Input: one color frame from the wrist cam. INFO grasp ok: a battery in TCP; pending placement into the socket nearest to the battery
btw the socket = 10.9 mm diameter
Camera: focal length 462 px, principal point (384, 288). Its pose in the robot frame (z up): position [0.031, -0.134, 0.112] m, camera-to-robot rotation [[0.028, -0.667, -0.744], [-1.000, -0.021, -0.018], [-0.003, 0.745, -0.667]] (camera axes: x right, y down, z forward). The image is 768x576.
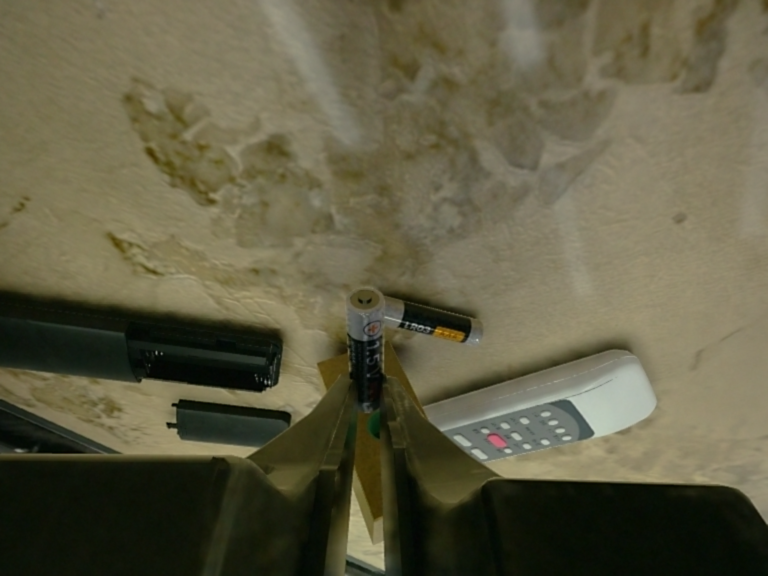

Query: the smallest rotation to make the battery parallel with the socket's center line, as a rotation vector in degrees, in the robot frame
[0, -8, -1]
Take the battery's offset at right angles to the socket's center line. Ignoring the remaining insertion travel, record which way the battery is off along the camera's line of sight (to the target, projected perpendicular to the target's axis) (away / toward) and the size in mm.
Toward, 2 mm
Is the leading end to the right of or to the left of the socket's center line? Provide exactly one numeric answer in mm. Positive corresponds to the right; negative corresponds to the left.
-6
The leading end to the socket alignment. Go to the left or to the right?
right
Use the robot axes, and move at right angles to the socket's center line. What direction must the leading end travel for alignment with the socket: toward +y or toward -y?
-y
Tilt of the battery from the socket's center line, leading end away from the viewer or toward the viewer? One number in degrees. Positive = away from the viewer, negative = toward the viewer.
-7.5
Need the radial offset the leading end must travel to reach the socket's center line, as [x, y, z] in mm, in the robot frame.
[0.0, -6.1, -2.4]
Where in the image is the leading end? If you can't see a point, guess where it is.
(367, 399)
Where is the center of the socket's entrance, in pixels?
(384, 425)
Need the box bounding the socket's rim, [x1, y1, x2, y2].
[368, 411, 399, 439]
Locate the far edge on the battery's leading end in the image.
(367, 386)
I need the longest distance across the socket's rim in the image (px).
30 px
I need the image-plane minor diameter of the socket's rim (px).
28 px
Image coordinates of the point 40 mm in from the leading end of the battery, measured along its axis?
(365, 307)
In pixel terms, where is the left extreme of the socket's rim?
(368, 424)
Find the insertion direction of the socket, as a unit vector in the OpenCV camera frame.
[-0.03, 0.67, 0.74]
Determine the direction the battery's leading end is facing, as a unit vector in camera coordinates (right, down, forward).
[-0.01, 0.76, 0.65]
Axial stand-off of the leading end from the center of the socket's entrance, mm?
23 mm
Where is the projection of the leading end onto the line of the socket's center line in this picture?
(386, 393)
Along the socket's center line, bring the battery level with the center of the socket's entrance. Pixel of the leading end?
(367, 431)
